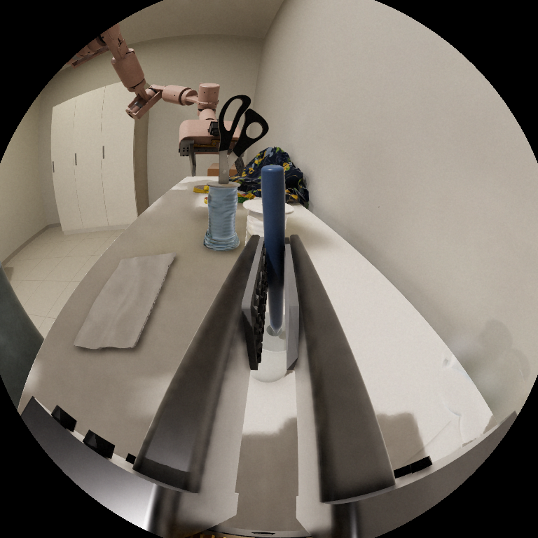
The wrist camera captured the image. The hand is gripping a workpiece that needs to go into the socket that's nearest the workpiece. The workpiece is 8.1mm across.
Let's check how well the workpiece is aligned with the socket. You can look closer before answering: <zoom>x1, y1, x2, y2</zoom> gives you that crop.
<zoom>210, 260, 310, 360</zoom>
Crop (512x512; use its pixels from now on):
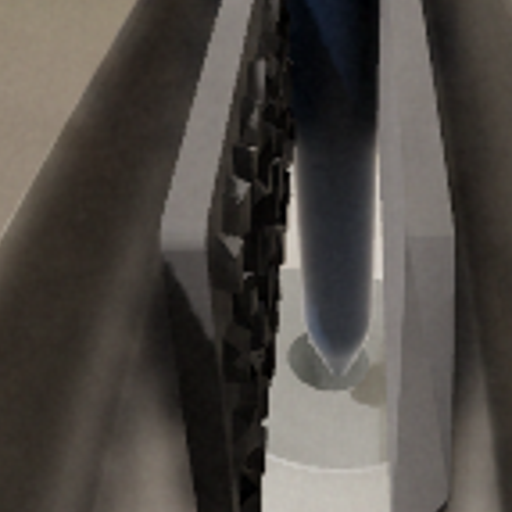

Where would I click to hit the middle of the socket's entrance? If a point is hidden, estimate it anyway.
[328, 359]

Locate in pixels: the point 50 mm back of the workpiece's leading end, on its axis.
[333, 89]

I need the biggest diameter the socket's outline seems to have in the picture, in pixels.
82 px

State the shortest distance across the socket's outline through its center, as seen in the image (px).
61 px

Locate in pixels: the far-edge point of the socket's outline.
[335, 330]

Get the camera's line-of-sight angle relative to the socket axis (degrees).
41°

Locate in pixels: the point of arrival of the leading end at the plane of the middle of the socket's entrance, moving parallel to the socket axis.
[330, 408]

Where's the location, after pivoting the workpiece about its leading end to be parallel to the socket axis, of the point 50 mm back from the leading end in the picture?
[413, 43]

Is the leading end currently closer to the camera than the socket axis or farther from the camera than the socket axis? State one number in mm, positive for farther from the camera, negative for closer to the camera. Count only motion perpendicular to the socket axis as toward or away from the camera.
-8

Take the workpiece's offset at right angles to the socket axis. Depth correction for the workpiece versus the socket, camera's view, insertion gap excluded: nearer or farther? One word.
farther

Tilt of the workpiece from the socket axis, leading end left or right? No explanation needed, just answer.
right

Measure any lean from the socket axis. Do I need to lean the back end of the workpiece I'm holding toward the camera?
No.

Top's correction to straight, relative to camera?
10° away from the camera.

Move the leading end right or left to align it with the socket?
left

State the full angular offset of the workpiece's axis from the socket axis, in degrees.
12°
